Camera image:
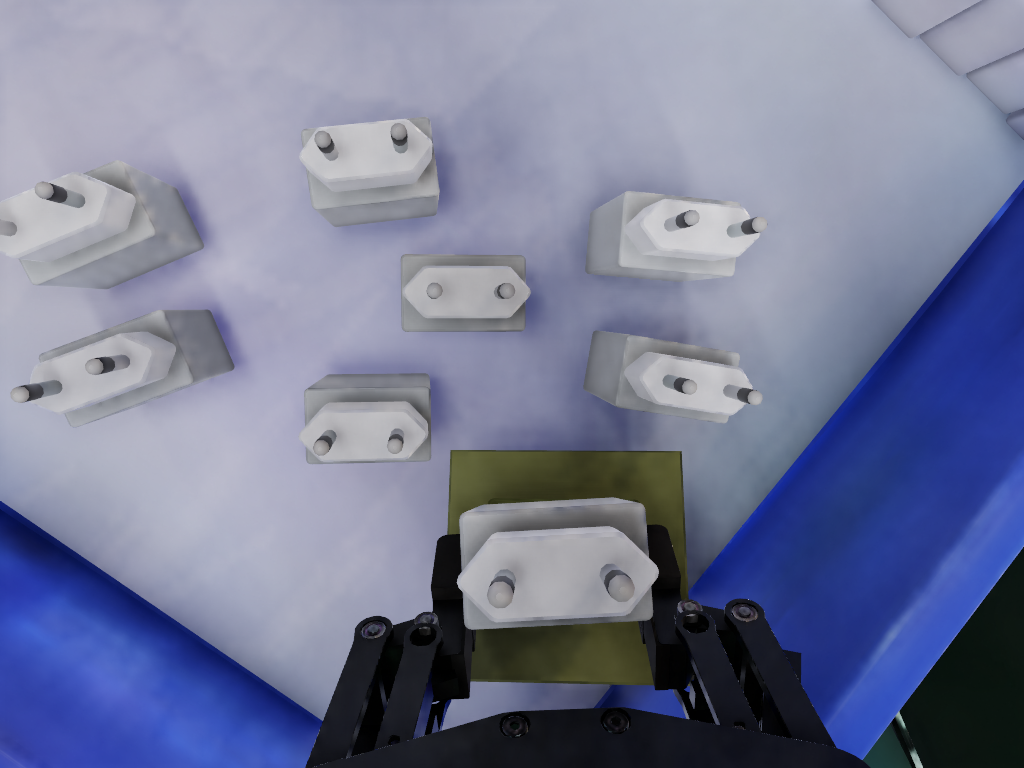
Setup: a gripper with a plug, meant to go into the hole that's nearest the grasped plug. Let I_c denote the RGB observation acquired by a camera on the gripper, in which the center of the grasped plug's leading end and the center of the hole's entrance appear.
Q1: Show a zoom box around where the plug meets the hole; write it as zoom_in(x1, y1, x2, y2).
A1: zoom_in(380, 360, 710, 690)
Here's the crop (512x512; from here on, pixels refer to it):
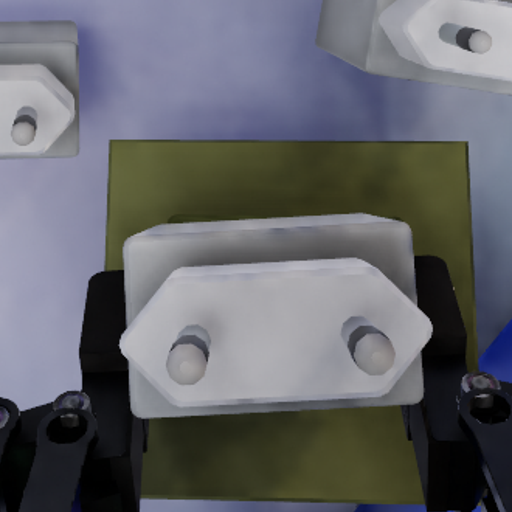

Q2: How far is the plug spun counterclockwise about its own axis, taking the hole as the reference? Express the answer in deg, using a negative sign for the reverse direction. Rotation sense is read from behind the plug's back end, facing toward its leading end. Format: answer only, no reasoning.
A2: 4

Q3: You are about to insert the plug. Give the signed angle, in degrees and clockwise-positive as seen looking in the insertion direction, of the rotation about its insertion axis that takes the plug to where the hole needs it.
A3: +4°

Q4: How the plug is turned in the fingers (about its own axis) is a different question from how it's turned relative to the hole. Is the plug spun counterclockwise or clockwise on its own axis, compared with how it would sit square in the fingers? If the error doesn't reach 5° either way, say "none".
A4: none

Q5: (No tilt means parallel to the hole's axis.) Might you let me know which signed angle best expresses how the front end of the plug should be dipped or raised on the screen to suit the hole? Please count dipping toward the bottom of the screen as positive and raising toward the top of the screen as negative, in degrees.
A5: +9°

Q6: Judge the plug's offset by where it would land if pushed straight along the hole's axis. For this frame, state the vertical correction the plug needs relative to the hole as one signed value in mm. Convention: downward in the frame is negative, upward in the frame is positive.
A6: -0.9 mm

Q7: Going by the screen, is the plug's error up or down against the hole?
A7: The error is up on the screen.

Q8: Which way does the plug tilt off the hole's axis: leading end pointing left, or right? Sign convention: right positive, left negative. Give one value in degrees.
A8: -1

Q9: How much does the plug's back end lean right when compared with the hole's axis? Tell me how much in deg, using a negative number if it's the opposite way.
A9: 1

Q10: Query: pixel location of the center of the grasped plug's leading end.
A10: (264, 287)

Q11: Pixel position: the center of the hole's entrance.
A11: (285, 295)

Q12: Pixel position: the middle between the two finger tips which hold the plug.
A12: (269, 327)

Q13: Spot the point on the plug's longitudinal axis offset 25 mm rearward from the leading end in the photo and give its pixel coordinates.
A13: (267, 301)

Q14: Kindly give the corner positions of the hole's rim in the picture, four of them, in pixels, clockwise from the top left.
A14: (166, 214), (404, 216), (410, 380), (163, 376)

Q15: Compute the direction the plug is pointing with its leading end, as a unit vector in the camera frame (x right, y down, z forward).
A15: [0.03, 0.13, 0.99]

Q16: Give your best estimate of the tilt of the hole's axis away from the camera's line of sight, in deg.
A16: 4

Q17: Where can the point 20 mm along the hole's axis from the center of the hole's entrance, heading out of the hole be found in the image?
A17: (287, 287)

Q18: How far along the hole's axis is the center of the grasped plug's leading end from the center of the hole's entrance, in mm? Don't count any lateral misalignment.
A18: Unclear when looking along the axis: probably 0 to 11 mm. A look from the side would settle it.

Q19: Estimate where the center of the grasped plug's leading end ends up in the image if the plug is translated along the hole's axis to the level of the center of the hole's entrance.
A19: (265, 289)
